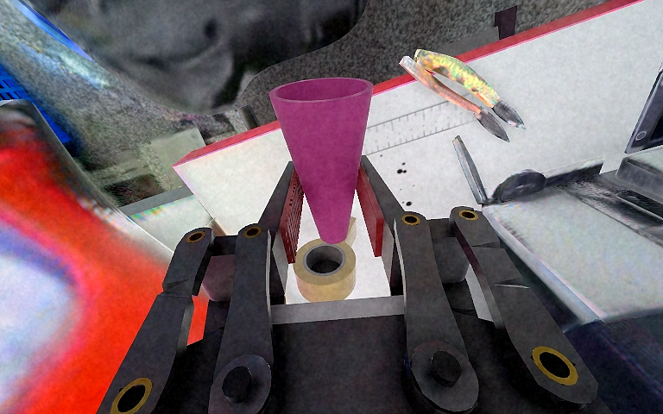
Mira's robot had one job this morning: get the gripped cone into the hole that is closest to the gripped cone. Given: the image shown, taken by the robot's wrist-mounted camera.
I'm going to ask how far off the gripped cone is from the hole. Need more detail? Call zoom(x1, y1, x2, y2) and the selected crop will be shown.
zoom(250, 90, 490, 330)
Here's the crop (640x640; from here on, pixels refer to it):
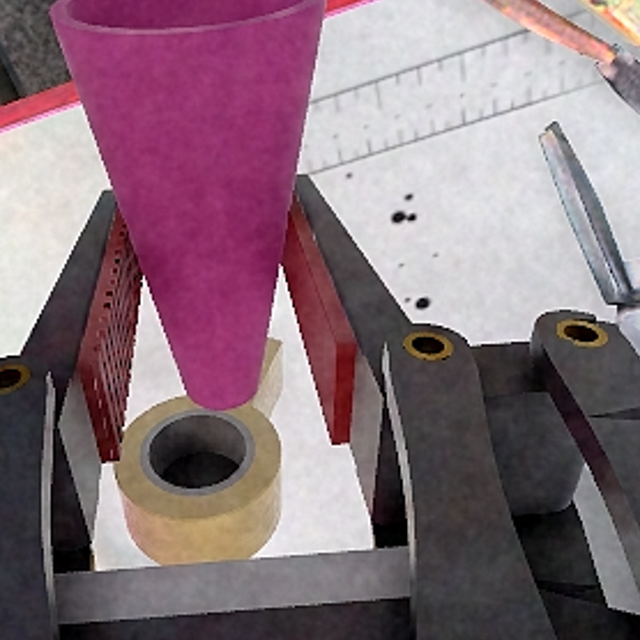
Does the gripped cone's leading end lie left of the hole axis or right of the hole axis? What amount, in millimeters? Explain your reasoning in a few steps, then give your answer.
Leading end at (221,382), hole at (197,449)
Gap along the axis ≈ 26.8 mm
Pushed straight in, it lands at (226,447)
Its miss has a component of 29.8 px right
Scale that way ≈ 3.21 px/mm
Offset = 29.8 / 3.21 = 9.3 mm
=> 9.3 mm right
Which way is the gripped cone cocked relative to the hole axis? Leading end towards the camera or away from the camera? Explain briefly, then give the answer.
Leading end at (221,382)
50 mm back along its center line: (207,233)
If it were straight, that would be at (209,224)
The difference has a component of 7.7 px towards the camera
At about 1.89 px/mm, that's 7.7 / 1.89 = 4.1 mm
Its rear end leans asin(4.1 / 50) = 5° that way, so its leading end points away from the camera
=> Away
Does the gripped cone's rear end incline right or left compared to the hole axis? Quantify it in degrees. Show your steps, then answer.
Leading end at (221,382)
50 mm back along its center line: (207,233)
If it were straight, that would be at (209,224)
The difference has a component of 3.4 px left
At about 4.22 px/mm, that's 3.4 / 4.22 = 0.8 mm
Its rear end leans asin(0.8 / 50) = 1° that way, so its leading end points right
=> 1 degree left
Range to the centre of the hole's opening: 19.3 cm
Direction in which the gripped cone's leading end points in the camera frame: [0.07, 0.77, 0.63]
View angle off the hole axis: 43 degrees
